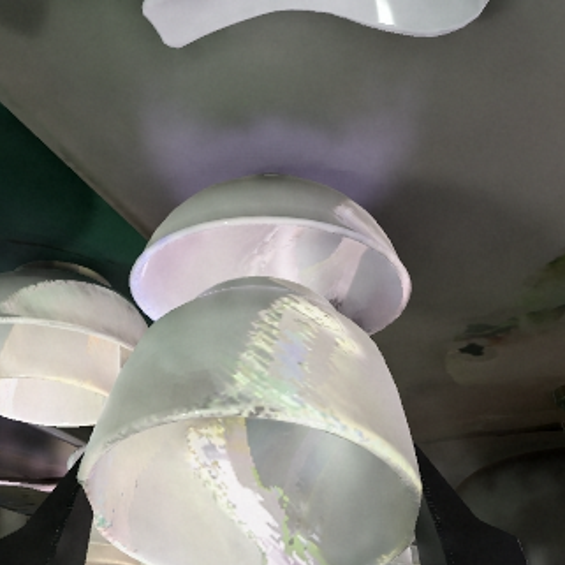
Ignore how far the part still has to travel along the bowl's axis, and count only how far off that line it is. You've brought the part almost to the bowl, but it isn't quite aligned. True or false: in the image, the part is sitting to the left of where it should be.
True

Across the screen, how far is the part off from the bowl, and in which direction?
1.5 mm to the left

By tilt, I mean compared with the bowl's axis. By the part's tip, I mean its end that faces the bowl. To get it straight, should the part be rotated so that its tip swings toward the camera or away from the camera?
Toward the camera

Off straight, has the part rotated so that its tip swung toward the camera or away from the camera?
Away from the camera

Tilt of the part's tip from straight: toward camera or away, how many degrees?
Away, 17.8°

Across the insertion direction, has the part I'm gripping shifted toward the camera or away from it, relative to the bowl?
It has shifted toward the camera.

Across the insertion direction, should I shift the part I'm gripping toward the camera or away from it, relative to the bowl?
I should shift it away from the camera.

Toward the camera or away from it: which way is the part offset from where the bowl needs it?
Toward

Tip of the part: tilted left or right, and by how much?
Right by 1.7°

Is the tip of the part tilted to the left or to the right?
The tip is tilted to the right.

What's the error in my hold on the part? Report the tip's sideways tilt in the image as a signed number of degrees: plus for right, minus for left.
1.7°
